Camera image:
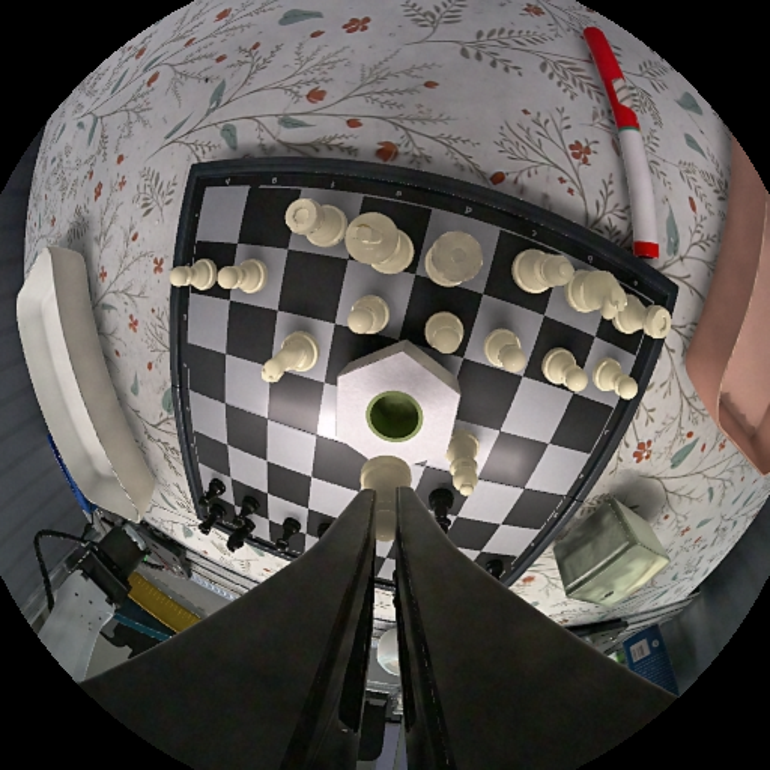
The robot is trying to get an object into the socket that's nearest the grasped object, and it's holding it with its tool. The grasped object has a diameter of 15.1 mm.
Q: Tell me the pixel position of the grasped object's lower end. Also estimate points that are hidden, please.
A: (386, 473)

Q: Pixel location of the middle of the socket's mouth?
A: (394, 417)

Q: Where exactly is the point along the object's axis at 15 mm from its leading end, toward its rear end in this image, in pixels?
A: (385, 511)

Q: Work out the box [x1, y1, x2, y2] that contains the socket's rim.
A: [370, 394, 418, 438]

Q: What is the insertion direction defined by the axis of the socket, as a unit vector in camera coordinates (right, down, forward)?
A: [0.15, -0.36, 0.92]

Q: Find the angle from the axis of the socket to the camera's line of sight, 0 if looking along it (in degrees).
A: 28°

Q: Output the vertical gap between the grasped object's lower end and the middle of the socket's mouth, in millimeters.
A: 29.0 mm

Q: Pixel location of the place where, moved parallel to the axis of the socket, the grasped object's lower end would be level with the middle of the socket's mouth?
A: (396, 427)

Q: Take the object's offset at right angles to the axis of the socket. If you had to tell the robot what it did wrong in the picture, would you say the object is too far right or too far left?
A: I'd say it's too far right.

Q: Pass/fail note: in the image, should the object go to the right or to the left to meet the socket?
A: To the left

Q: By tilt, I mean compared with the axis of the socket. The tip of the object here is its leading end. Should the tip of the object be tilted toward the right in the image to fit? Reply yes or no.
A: yes

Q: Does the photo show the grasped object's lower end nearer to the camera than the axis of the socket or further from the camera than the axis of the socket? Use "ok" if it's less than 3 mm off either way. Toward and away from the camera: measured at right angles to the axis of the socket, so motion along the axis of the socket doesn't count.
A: further

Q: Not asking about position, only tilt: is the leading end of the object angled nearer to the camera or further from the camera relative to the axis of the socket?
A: nearer

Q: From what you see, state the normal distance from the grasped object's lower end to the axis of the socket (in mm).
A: 4.2 mm
